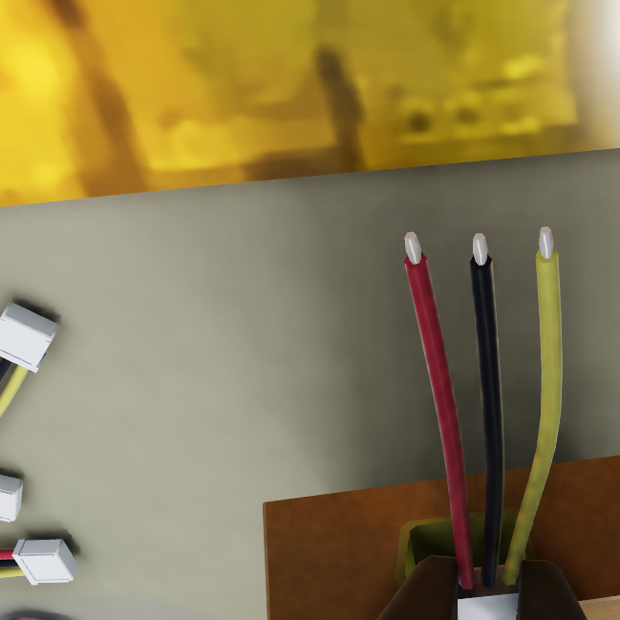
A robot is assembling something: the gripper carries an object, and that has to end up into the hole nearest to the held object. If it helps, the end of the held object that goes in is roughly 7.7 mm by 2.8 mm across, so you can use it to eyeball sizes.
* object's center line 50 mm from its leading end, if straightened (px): (468, 317)
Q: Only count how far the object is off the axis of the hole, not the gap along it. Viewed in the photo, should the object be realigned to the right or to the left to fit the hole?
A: Left
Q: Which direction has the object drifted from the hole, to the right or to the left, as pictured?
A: It has drifted to the right.
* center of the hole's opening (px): (464, 551)
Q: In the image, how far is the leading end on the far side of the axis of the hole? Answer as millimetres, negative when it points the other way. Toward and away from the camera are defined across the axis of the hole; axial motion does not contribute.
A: -5.9
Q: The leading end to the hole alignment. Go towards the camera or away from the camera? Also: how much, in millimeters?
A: away, 5.9 mm
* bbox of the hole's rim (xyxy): [405, 514, 526, 590]
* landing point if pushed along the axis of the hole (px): (485, 612)
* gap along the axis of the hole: 0.4 mm
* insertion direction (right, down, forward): [0.00, 0.55, 0.84]
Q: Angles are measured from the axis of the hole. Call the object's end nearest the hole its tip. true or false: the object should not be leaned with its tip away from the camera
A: false
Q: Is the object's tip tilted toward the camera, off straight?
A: Yes.
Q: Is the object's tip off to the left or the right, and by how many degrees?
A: The left, 4°
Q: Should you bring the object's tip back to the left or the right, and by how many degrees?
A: The right, 4°
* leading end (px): (485, 611)
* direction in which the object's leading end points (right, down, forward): [-0.06, 0.61, 0.79]
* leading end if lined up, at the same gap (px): (463, 550)
